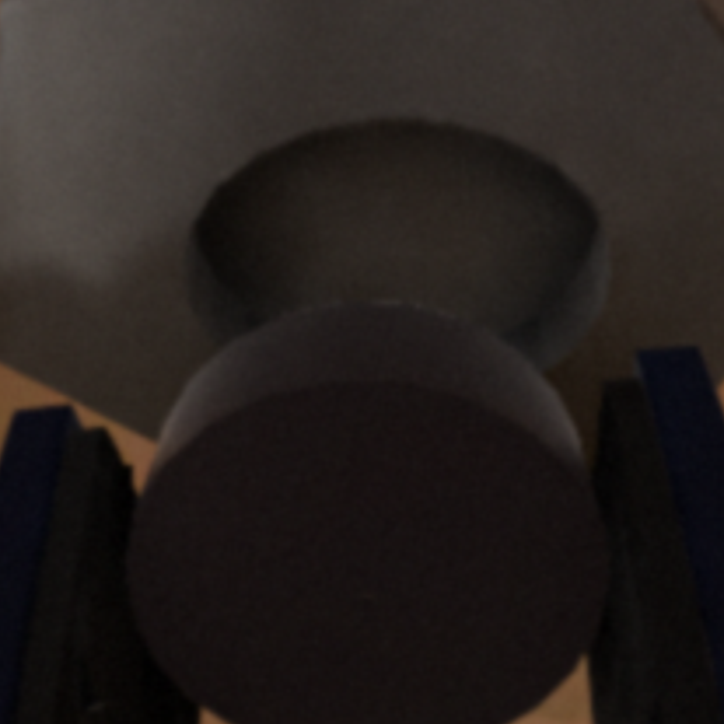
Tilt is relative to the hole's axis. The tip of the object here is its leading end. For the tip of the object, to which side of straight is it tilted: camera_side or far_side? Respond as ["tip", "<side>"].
["tip", "far_side"]
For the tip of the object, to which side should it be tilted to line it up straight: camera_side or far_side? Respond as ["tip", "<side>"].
["tip", "camera_side"]
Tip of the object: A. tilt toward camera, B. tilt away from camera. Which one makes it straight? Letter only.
A
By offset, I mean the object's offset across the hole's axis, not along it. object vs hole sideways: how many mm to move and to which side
1.9 mm, right
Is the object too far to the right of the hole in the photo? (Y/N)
N
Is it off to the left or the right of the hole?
left
